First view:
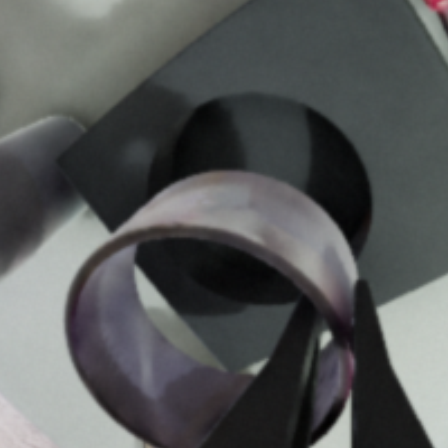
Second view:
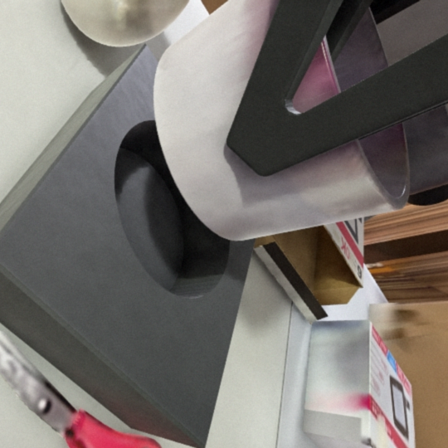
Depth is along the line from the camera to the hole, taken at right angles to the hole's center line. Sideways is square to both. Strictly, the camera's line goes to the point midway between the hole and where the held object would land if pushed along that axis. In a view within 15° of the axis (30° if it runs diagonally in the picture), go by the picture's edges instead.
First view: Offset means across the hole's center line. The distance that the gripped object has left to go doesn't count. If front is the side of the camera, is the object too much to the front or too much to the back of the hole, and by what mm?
Too much to the back, 18.3 mm.
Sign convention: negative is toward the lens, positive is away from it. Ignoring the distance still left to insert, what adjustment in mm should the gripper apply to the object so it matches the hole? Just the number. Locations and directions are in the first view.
-18.3
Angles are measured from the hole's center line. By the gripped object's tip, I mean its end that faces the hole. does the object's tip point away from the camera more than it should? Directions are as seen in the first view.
yes
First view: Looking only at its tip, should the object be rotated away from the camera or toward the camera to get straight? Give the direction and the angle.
Toward the camera, 2°
